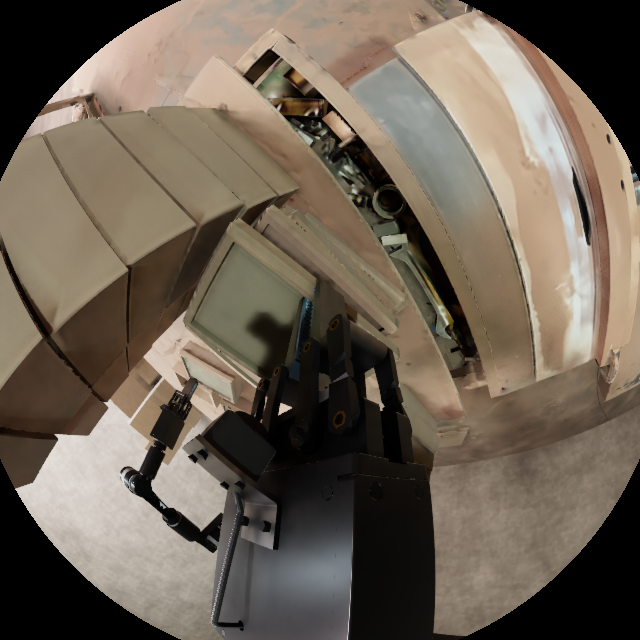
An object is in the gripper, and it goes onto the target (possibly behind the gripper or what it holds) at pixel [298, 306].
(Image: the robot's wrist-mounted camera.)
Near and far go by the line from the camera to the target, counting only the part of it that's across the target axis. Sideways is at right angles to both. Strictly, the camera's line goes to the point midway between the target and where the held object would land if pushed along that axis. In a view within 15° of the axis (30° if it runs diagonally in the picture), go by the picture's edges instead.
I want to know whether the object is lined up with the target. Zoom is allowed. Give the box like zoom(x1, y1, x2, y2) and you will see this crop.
zoom(90, 80, 460, 450)
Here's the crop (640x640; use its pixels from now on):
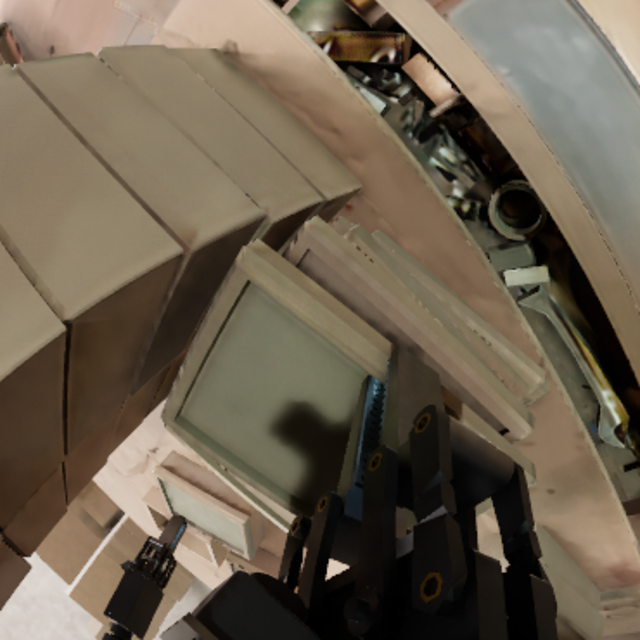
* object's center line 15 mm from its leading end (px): (325, 453)
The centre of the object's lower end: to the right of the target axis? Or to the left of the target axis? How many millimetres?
right, 0.7 mm
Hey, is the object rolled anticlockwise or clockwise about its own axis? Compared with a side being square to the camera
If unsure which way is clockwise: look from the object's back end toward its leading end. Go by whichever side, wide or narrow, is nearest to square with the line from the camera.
clockwise
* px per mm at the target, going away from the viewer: 1.1
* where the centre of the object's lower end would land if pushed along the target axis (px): (365, 386)
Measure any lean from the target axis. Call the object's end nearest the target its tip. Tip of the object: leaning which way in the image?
Left
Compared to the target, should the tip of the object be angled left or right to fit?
Right.
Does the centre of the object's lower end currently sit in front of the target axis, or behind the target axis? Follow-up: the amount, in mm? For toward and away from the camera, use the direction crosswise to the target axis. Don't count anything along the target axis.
in front, 5.6 mm
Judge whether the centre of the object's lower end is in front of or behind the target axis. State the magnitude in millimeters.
in front, 5.6 mm
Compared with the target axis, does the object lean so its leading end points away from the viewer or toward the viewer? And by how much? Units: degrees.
away, 7.5°
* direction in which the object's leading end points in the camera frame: [0.17, -0.60, 0.79]
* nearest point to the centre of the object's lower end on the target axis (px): (329, 439)
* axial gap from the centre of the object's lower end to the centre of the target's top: 46.2 mm
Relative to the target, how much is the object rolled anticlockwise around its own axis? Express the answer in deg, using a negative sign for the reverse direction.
-0.1
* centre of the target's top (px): (361, 391)
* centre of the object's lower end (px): (333, 434)
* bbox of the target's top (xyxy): [227, 226, 530, 503]
